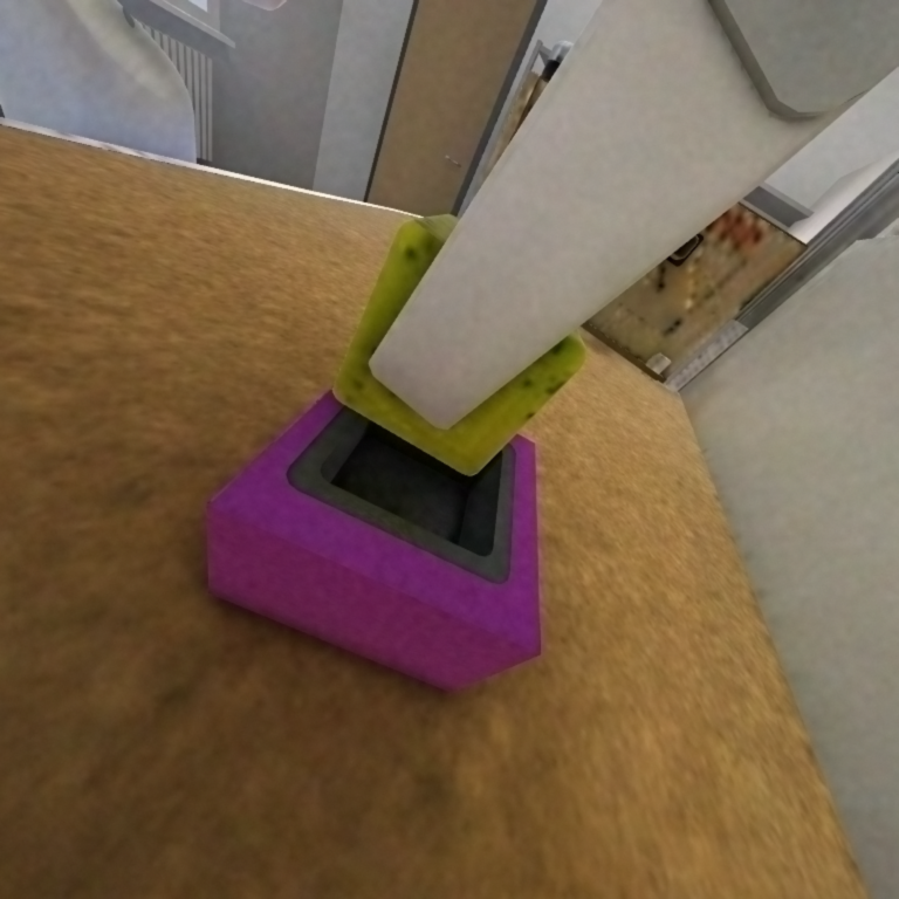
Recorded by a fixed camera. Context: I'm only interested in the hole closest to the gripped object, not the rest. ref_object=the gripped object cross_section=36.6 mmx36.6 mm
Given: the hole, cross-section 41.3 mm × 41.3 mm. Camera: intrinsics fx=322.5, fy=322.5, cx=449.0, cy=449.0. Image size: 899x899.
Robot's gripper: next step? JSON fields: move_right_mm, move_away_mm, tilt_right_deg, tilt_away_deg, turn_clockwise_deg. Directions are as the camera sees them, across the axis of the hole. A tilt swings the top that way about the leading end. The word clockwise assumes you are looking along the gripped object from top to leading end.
{"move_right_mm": 9.1, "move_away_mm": -8.3, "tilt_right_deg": -5, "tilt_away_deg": -1, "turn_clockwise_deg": 1}
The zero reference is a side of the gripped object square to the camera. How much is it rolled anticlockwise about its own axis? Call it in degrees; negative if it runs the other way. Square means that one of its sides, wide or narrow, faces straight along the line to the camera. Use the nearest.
4
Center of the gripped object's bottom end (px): (421, 403)
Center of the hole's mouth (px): (430, 458)
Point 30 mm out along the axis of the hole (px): (491, 363)
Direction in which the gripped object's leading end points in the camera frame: [-0.52, 0.62, 0.58]
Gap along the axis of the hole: 8 mm
